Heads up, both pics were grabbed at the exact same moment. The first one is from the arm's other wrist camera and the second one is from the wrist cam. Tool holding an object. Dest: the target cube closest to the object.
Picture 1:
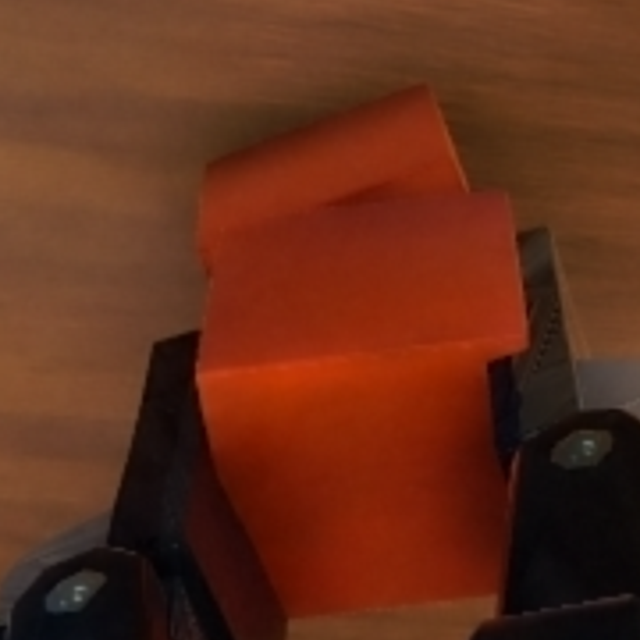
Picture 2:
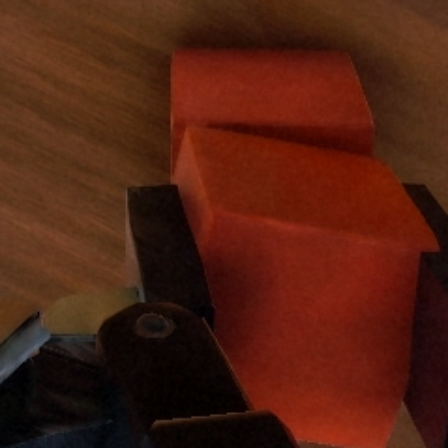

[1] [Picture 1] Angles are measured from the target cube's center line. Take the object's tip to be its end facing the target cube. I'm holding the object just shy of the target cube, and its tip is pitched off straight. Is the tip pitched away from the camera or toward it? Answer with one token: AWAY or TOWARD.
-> TOWARD
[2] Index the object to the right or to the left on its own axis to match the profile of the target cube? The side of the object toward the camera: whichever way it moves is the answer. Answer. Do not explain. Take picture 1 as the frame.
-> left
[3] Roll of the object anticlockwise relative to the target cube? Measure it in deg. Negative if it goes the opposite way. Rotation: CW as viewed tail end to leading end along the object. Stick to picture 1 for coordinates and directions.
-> -12
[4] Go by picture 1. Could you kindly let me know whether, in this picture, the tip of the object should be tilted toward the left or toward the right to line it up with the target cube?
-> The tip should be tilted toward the left.
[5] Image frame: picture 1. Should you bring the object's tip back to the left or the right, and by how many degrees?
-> The left, 5°
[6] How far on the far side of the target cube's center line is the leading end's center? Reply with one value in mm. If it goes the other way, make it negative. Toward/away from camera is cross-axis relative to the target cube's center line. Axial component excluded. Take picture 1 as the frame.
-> -1.3
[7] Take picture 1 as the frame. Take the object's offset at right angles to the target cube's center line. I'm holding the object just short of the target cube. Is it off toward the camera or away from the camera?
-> It's off toward the camera.
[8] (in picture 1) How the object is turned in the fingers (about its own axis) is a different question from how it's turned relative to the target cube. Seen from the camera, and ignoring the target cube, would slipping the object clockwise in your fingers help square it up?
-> No
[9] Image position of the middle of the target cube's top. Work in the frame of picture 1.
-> (373, 325)
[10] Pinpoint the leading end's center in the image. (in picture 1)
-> (383, 323)
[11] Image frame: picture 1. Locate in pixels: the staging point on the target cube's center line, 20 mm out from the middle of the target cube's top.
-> (387, 410)
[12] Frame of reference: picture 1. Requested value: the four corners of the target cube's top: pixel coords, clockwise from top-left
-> (191, 250), (454, 154), (542, 393), (298, 482)
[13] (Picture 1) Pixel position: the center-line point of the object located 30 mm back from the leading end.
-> (384, 491)
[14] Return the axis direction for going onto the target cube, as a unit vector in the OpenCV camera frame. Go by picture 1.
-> [-0.15, -0.45, 0.88]
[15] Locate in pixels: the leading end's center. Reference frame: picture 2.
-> (261, 230)
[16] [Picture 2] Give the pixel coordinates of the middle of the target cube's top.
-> (269, 214)
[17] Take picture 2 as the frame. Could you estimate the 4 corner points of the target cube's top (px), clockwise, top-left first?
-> (171, 121), (376, 123), (362, 303), (169, 299)
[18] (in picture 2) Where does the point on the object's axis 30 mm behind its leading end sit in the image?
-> (303, 334)
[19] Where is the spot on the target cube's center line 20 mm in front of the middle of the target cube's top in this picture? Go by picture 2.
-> (279, 287)
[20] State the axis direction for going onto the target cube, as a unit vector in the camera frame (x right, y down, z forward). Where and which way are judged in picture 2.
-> [0.08, -0.38, 0.92]
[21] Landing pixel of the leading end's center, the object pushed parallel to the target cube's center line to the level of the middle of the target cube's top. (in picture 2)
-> (260, 220)
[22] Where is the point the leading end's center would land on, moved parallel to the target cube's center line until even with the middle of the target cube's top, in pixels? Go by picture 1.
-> (381, 312)
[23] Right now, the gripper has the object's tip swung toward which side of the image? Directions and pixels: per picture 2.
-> Left
